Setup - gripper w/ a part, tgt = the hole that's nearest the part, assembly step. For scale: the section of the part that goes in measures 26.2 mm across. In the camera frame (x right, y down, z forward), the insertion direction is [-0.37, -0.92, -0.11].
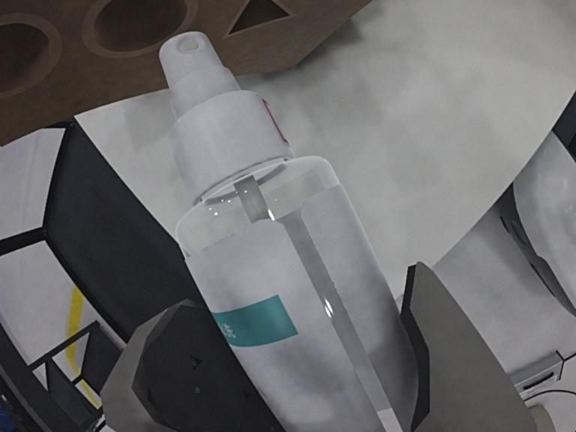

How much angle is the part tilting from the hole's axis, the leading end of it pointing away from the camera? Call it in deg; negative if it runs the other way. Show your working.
If it were straight, the part would be seen about 56° from end-on
It's seen about 48° from end-on
Its back end leans 56 - 48 = 8° nearer to the camera, so its leading end points further from the camera
Final answer: 8
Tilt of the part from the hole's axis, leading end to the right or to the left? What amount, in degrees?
Left, 3°
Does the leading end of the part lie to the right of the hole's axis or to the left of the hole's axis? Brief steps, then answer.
Leading end at (183, 47), hole at (140, 21)
Gap along the axis ≈ 18.9 mm
Pushed straight in, it lands at (169, 4)
Its miss has a component of 32.4 px to the right
Scale that way ≈ 3.18 px/mm
Offset = 32.4 / 3.18 = 10.2 mm
Final answer: Right
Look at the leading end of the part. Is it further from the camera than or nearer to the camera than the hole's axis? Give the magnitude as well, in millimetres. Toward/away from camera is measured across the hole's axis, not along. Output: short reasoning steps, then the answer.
Leading end at (183, 47), hole at (140, 21)
Gap along the axis ≈ 18.9 mm
Pushed straight in, it lands at (169, 4)
Its miss has a component of 7.2 px nearer to the camera
Scale that way ≈ 1.92 px/mm
Offset = 7.2 / 1.92 = 3.8 mm
Final answer: Nearer, 3.8 mm
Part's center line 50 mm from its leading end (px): (254, 203)
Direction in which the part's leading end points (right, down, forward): [-0.44, -0.90, 0.02]
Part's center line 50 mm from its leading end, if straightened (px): (243, 210)
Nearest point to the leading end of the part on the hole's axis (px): (152, 65)
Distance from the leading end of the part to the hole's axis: 10.9 mm
